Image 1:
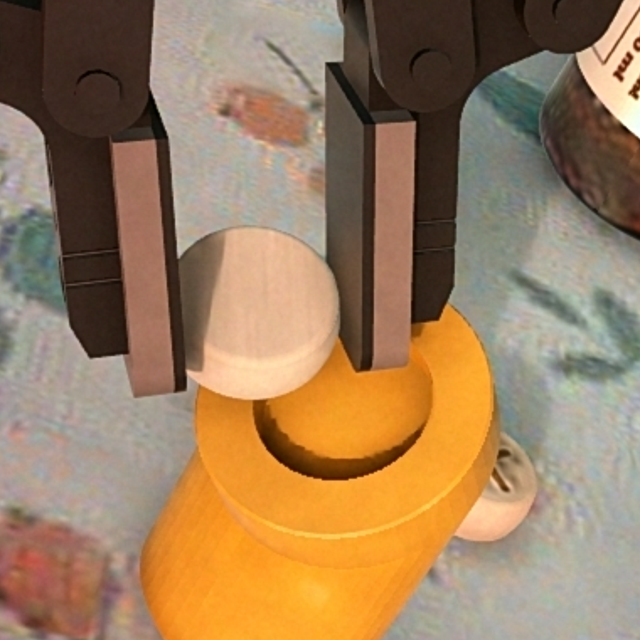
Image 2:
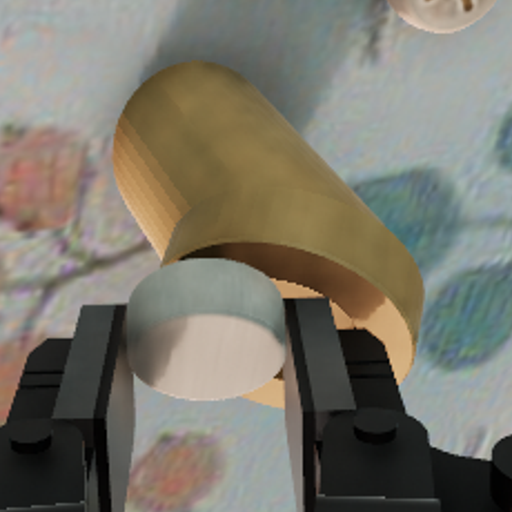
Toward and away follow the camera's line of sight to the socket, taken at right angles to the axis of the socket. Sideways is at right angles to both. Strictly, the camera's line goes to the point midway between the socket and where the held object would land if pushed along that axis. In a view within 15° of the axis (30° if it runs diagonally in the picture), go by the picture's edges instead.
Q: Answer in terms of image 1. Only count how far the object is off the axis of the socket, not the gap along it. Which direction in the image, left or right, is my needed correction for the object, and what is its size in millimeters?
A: Right, 8.7 mm
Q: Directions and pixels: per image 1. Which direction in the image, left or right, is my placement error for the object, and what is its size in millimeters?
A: Left, 8.7 mm
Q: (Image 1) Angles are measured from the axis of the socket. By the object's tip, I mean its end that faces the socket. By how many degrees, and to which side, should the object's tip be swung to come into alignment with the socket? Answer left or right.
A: 15.5 degrees, right
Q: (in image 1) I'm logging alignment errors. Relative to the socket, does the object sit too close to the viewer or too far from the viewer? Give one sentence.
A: It sits too far from the viewer.
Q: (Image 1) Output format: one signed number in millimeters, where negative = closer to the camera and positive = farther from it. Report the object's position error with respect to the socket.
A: 12.4
